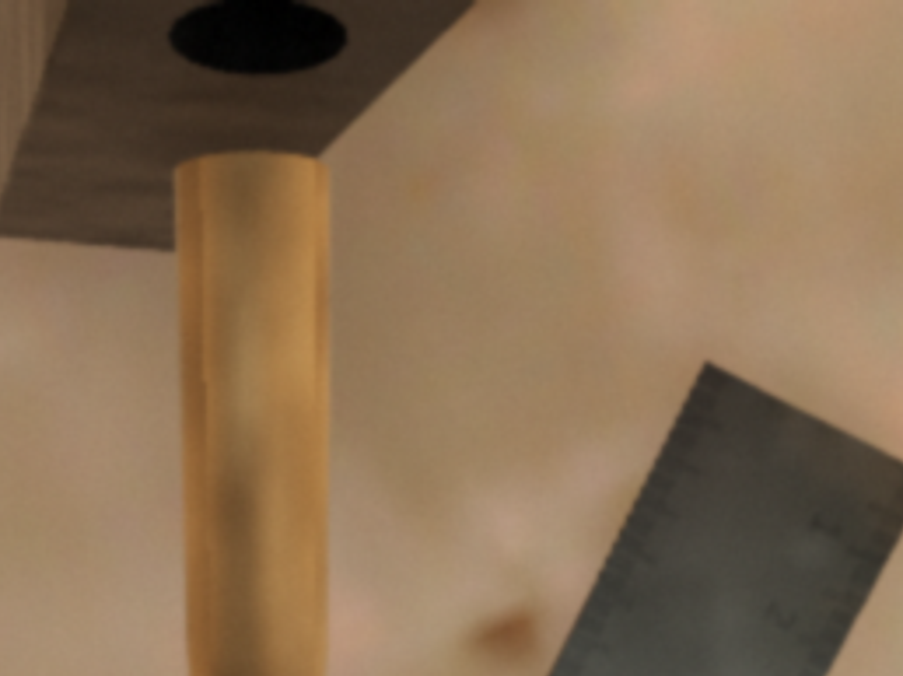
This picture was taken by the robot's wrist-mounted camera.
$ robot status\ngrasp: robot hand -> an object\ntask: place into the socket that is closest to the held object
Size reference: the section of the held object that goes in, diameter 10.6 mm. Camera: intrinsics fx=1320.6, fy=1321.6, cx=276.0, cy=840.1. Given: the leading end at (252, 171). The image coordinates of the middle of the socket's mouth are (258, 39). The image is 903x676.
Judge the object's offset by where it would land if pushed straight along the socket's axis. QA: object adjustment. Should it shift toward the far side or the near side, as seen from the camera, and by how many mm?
Near side, 3 mm
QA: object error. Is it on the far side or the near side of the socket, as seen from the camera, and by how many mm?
Far side, 3 mm
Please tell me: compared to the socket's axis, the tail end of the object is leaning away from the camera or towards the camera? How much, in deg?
Away, 5°
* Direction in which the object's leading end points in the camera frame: [-0.01, -0.97, -0.25]
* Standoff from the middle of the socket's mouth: 7 mm
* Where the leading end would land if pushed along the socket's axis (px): (252, 56)
